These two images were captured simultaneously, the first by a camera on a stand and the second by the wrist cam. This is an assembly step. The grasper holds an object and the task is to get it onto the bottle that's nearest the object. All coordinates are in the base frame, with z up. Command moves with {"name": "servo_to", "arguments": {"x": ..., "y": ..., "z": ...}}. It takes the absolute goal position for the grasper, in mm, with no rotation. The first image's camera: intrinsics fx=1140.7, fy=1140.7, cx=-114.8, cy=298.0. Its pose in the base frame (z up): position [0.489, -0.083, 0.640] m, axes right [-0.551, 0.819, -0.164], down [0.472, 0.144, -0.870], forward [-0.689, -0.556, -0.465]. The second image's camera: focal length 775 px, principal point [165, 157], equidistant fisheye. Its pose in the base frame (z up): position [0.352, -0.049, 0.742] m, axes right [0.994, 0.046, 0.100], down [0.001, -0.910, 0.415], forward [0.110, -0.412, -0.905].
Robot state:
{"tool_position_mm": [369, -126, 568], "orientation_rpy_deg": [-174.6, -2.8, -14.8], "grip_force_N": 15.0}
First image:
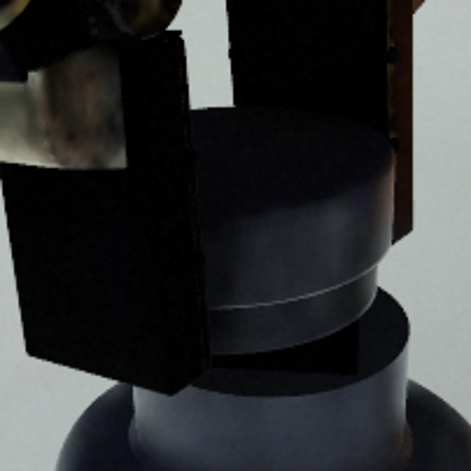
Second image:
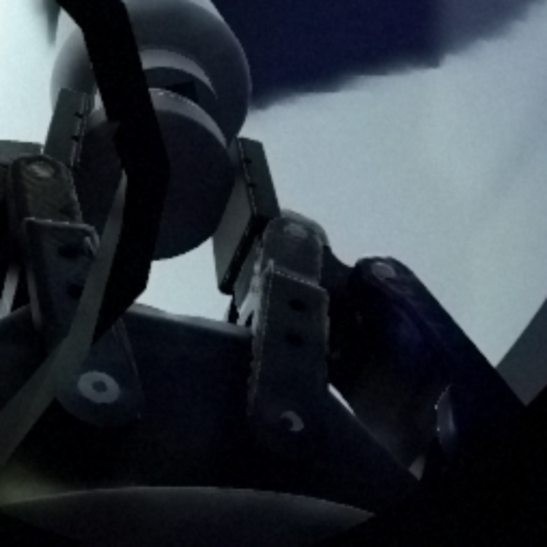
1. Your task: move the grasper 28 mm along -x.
{"name": "servo_to", "arguments": {"x": 341, "y": -126, "z": 568}}
